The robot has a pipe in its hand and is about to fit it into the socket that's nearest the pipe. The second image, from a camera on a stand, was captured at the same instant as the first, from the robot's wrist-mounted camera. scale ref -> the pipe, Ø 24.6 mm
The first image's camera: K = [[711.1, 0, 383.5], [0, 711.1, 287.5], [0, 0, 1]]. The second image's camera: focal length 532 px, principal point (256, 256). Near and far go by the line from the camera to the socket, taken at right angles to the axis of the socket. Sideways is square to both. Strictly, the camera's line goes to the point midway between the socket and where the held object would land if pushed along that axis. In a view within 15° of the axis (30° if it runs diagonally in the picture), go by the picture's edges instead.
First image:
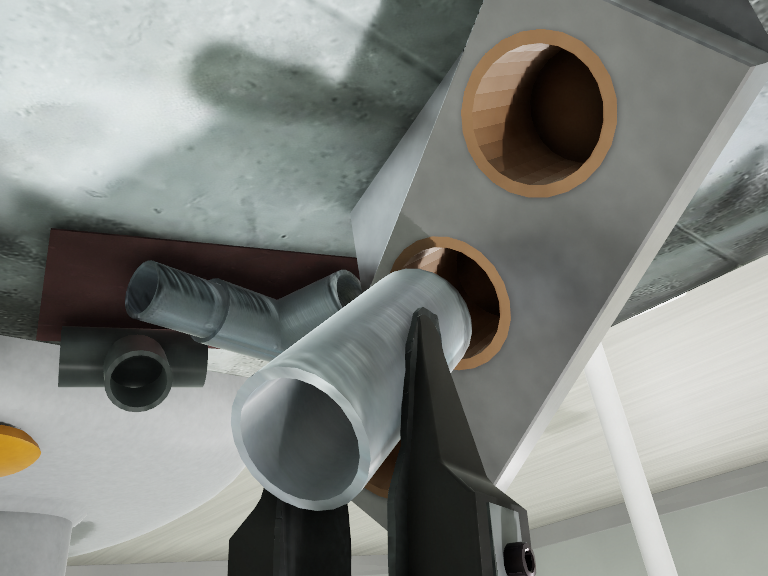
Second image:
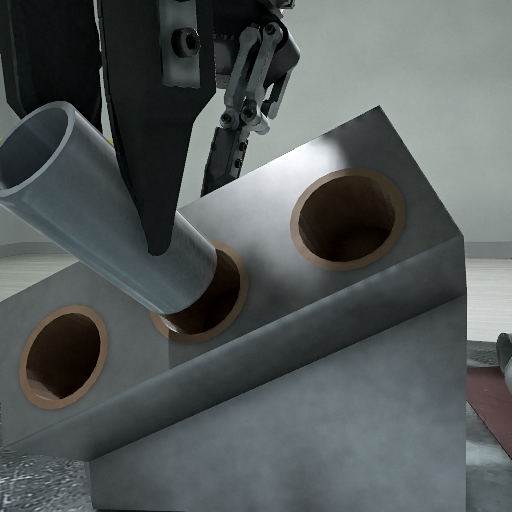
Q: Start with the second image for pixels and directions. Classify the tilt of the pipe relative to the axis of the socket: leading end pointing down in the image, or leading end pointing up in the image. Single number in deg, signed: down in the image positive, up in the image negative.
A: 1

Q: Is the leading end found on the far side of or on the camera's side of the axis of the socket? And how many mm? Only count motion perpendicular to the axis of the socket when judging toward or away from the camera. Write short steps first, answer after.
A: The second image: leading end at (178, 273), socket at (197, 289)
The first image: leading end at (417, 322), socket at (445, 304)
Let g be the gap along the axis, d the offset away from the second image's camera, and s the offset downward in the second image
s ≈ -0.2 mm
In the second image it looks 6.8 mm out along the axis: 0.57 g + 0.82 d = 6.8
In the first image it looks 7.3 mm out along the axis: 0.56 g - 0.69 d - 0.45 s = 7.3
Solving: g = 12.4 mm, d = -0.4 mm
=> camera's side, 0.4 mm

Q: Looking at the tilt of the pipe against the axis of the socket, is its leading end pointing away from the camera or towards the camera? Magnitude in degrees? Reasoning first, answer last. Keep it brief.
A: If it were straight, the pipe would be seen about 38° from end-on
It's seen about 48° from end-on
Its tail end leans 48 - 38 = 10° away from the camera, so its leading end points towards the camera
=> towards, 10°
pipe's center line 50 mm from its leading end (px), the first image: (307, 430)
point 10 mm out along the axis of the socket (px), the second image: (181, 276)
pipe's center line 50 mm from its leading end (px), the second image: (39, 157)
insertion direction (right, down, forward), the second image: [0.35, 0.42, 0.84]
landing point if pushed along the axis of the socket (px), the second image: (198, 289)
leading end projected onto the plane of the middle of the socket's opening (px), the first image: (444, 305)
